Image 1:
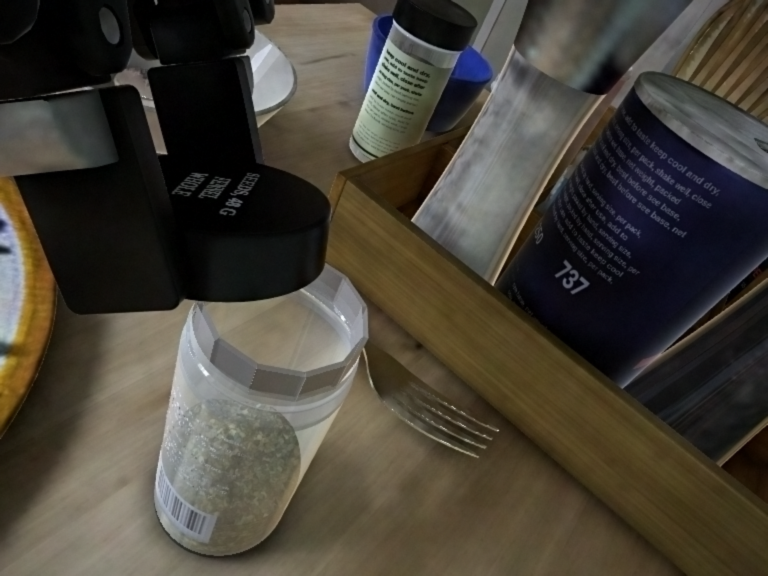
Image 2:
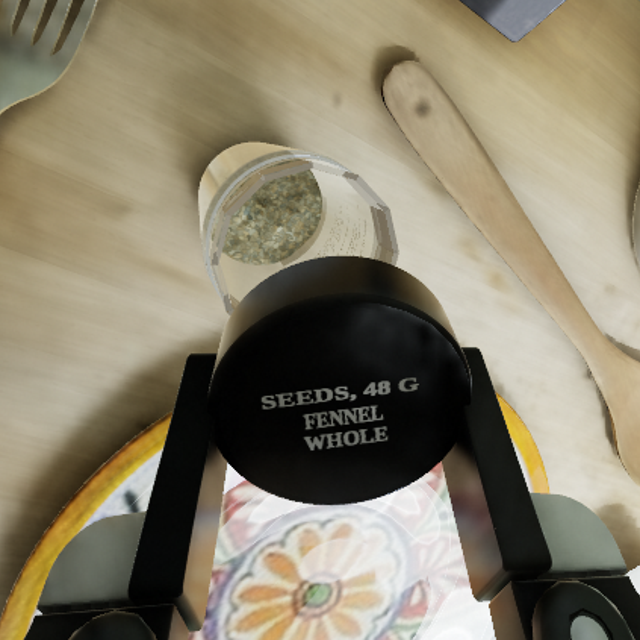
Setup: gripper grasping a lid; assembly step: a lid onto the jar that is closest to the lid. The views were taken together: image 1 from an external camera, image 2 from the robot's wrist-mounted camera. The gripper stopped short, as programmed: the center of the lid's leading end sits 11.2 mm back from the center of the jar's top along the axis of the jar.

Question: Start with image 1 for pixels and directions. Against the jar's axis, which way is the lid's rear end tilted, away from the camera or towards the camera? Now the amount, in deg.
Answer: away, 15°

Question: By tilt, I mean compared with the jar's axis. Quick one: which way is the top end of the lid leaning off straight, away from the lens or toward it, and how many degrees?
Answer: Away from the lens, 15°

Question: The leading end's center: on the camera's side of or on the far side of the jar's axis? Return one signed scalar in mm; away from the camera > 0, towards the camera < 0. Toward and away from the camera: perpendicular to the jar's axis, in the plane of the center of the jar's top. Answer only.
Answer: 0

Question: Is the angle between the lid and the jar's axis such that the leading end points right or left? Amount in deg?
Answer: right, 9°
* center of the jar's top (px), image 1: (288, 304)
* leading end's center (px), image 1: (217, 247)
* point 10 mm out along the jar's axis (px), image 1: (298, 275)
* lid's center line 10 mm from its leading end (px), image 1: (219, 204)
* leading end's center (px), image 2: (338, 360)
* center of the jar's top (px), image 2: (311, 258)
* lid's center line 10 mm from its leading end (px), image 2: (341, 397)
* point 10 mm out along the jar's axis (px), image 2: (323, 271)
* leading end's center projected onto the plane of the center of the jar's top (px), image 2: (323, 337)
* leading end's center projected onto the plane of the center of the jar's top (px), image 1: (209, 282)

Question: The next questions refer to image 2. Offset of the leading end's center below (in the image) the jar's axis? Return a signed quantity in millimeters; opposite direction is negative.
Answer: 19

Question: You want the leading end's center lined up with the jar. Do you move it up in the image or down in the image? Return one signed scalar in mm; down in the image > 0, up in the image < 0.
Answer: -19
